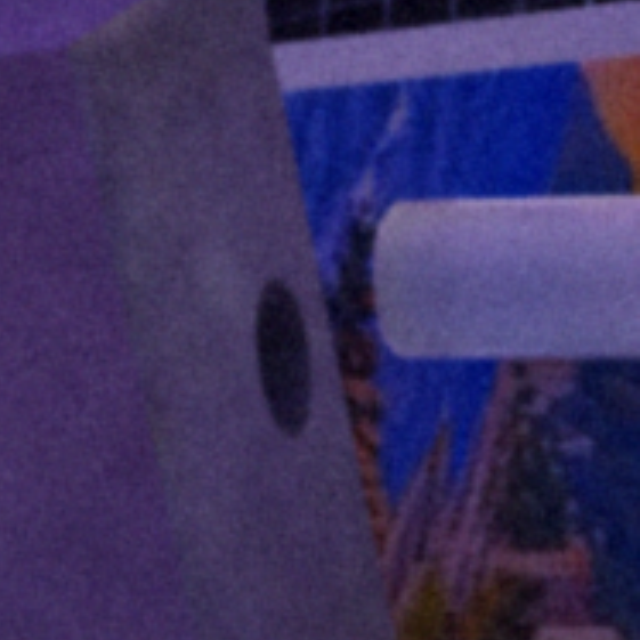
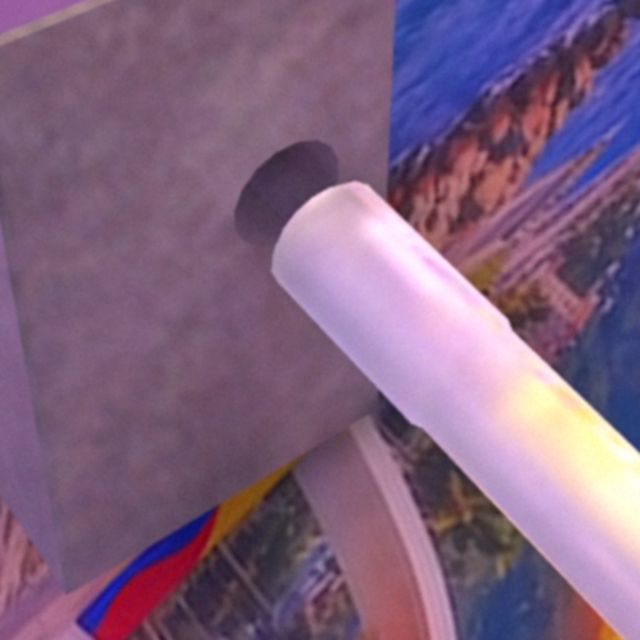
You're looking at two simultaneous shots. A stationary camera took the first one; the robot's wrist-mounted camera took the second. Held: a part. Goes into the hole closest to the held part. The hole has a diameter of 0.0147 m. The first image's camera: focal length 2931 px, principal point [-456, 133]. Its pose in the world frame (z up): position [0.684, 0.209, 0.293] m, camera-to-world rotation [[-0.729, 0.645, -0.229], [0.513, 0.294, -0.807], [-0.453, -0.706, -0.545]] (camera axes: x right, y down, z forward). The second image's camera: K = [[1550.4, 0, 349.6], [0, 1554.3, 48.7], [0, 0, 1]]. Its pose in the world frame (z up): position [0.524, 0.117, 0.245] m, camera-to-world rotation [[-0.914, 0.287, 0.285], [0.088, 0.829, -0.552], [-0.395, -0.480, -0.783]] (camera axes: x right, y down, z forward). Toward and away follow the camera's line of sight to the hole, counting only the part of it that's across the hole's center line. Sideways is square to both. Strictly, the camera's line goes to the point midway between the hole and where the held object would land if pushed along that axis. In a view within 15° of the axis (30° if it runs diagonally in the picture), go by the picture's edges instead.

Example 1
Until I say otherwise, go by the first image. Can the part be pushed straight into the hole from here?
No. Swing the part's tail end 4.9° toward the top of the picture and 5.0° to the near side, pivoting on its leading end. Shift the part 6.1 mm toward the bottom of the picture and 6.6 mm to the far side. Then guide it straight in.
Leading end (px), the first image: [385, 279]
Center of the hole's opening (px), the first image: [284, 357]
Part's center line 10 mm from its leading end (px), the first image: [502, 277]
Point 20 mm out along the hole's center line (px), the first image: [503, 337]
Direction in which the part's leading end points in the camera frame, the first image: [-0.89, 0.04, 0.46]
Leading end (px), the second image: [315, 226]
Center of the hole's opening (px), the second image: [287, 194]
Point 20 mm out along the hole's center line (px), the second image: [394, 300]
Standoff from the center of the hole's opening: 12.2 mm
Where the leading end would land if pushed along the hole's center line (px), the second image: [251, 162]
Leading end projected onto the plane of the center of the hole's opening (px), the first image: [252, 293]
